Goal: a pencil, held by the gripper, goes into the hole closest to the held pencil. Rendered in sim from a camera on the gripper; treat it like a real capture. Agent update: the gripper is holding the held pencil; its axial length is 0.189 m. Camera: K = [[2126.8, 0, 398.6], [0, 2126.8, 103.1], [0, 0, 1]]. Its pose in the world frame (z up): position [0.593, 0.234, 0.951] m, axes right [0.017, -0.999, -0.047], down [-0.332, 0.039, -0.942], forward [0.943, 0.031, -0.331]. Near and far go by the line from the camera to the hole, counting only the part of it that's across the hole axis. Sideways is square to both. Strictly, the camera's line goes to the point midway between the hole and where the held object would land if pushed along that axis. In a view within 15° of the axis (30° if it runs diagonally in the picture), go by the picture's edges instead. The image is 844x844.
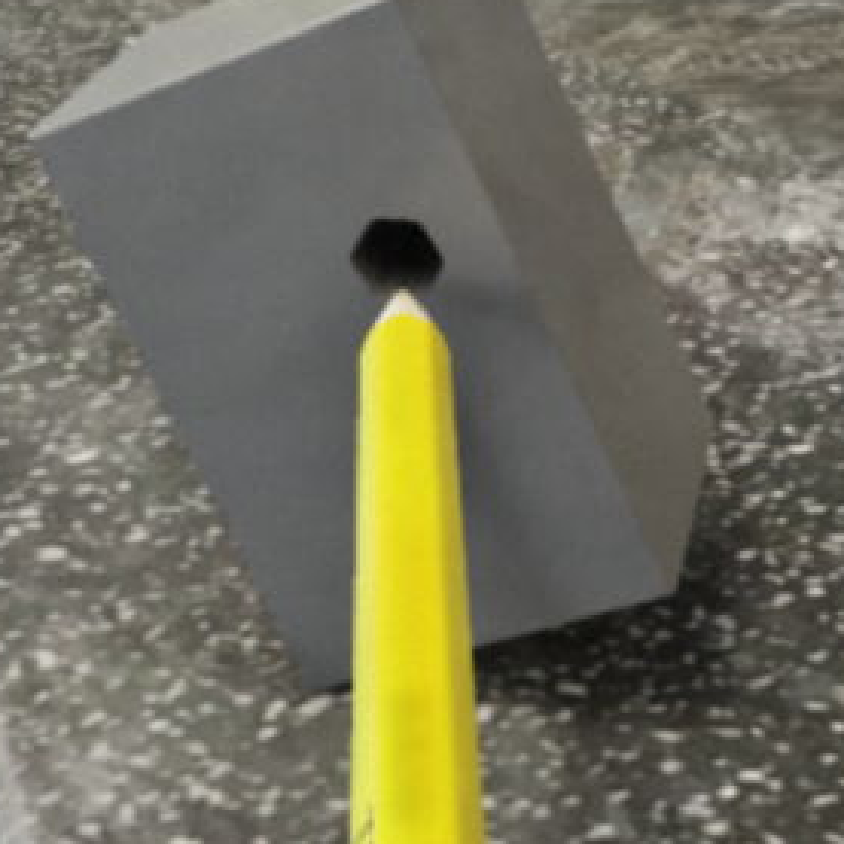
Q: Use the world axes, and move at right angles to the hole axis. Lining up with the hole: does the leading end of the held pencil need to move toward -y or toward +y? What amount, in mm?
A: 0.6 mm +y

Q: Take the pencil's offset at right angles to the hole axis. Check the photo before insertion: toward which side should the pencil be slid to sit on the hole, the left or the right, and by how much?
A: The left, 1.8 mm

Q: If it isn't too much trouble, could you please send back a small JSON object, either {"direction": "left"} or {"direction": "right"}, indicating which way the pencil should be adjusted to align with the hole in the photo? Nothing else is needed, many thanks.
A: {"direction": "left"}

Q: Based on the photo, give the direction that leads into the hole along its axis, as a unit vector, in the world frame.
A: [0.97, -0.23, 0.00]

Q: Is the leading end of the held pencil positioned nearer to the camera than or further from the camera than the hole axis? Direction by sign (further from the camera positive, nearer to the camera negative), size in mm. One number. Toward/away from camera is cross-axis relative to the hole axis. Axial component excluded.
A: 1.8

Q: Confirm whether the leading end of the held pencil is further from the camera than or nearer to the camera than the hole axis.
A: further

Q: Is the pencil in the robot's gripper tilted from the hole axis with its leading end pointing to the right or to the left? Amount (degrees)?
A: 12 deg left

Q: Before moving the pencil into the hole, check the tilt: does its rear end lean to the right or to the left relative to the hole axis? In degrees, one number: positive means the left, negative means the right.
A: -12

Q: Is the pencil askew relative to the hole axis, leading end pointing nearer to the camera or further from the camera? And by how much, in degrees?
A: 9 deg further

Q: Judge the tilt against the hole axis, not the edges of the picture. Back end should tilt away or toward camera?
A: away

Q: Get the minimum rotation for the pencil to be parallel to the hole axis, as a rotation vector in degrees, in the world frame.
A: [0, -1, -15]
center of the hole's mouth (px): [396, 260]
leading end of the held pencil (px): [403, 287]
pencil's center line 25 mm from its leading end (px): [406, 412]
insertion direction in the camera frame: [0.24, -0.33, 0.91]
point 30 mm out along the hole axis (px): [301, 415]
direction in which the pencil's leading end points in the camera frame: [-0.01, -0.31, 0.95]
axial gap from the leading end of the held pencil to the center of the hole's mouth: 0.5 mm
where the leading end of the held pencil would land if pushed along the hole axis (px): [404, 285]
